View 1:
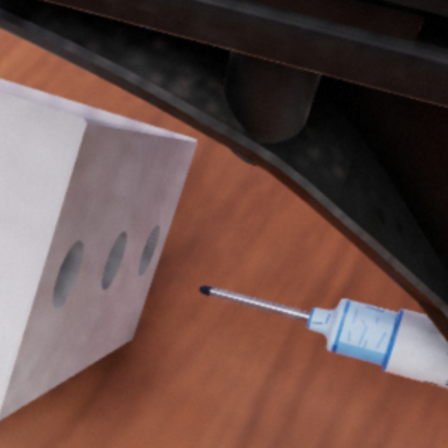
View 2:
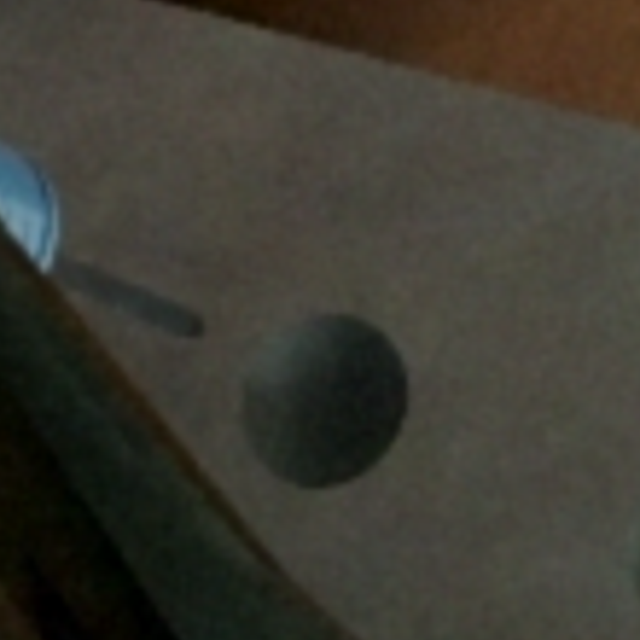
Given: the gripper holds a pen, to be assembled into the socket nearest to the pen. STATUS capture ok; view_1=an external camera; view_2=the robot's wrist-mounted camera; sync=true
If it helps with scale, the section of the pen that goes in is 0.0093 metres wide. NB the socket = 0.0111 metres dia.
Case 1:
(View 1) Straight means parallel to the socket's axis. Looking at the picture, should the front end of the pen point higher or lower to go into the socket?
higher
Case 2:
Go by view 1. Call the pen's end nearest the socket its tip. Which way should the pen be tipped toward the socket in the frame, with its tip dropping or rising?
rising
